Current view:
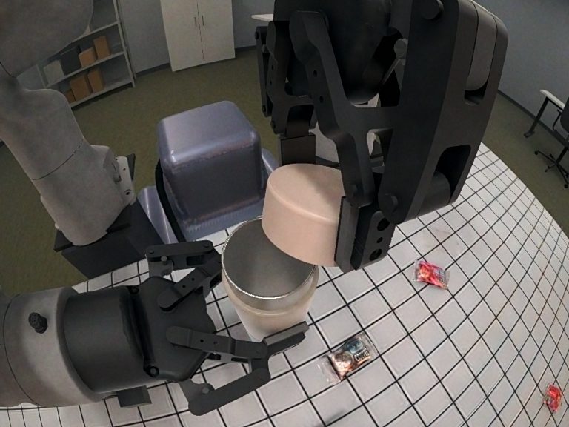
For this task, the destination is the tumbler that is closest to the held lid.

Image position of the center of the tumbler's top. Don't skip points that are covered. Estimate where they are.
(268, 253)
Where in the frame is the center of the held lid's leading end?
(317, 227)
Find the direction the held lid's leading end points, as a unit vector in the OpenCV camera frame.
[-0.18, 0.83, 0.52]
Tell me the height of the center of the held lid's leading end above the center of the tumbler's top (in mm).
12.0 mm
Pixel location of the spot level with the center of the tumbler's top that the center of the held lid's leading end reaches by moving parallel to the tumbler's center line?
(315, 239)
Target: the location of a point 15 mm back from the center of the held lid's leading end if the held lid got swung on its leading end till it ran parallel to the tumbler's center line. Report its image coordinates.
(321, 210)
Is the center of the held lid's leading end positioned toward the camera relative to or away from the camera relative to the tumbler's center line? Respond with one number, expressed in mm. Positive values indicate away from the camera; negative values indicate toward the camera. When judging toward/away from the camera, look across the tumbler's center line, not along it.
12.4
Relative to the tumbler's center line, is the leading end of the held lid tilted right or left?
left
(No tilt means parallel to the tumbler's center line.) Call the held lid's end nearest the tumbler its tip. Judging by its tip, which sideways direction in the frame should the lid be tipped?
Right
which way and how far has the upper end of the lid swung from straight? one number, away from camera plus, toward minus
+19°
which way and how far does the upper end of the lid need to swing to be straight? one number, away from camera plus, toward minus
-19°
